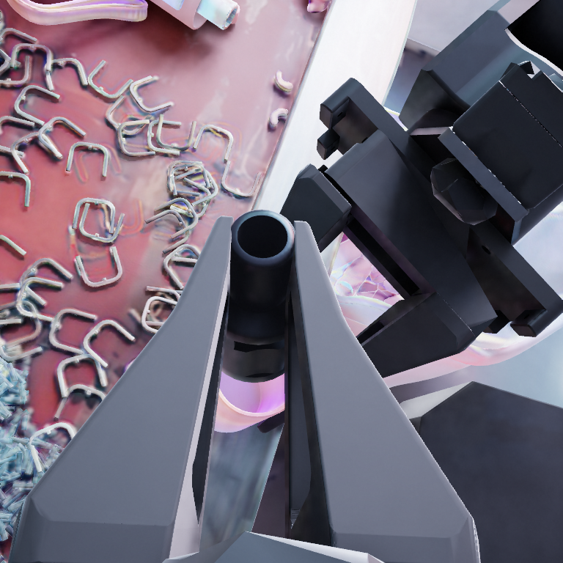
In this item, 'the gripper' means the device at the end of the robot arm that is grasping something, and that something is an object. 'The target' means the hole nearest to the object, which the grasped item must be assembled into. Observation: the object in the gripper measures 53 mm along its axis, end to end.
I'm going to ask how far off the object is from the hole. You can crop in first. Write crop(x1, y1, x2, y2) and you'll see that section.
crop(120, 210, 400, 490)
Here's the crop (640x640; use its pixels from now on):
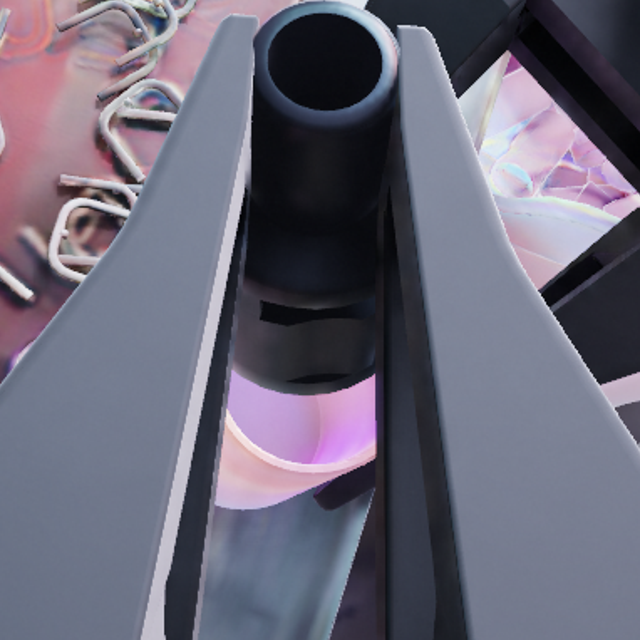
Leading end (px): [305, 291]
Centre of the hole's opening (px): [313, 366]
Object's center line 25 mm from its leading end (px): [313, 198]
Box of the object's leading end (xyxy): [193, 191, 416, 397]
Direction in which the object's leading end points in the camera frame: [-0.07, 0.47, 0.88]
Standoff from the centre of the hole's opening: 32.6 mm
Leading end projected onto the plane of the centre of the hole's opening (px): [257, 341]

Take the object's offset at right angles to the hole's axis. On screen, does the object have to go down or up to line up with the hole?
Down

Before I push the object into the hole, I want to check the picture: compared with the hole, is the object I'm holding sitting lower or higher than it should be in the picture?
higher

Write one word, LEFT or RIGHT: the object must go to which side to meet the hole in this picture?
RIGHT

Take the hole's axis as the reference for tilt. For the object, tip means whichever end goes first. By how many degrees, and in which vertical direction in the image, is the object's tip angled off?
10° down

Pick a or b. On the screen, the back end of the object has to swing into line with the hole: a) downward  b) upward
a

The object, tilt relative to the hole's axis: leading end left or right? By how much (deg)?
10° right

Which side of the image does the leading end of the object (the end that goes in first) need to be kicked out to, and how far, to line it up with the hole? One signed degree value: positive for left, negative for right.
10°
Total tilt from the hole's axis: 14°
